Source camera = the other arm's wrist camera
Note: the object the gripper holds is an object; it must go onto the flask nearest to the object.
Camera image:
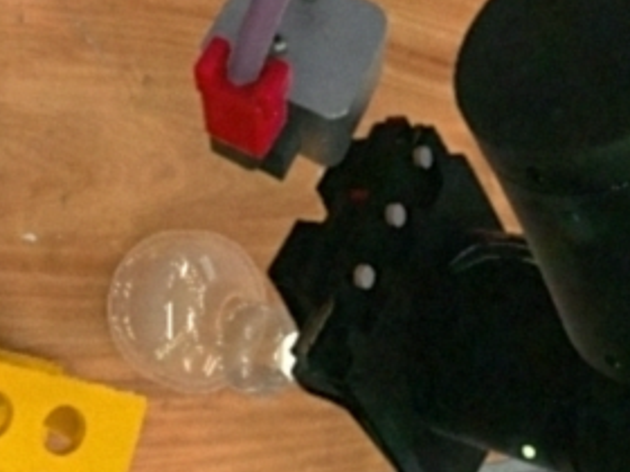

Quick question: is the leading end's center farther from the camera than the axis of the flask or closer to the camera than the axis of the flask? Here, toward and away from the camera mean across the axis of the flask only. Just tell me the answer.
Closer
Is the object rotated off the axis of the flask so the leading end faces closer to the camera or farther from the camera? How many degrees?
1 degree farther
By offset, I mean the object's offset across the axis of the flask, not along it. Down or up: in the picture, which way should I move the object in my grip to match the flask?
up
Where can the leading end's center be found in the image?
(250, 347)
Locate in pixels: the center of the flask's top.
(240, 321)
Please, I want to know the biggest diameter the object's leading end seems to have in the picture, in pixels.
95
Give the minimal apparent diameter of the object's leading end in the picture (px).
68
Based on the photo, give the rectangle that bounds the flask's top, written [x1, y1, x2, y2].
[215, 287, 265, 355]
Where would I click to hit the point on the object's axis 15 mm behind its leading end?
(271, 351)
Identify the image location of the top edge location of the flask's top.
(247, 287)
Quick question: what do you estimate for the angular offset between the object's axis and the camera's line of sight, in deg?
38
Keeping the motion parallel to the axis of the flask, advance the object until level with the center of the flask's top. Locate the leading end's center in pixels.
(230, 342)
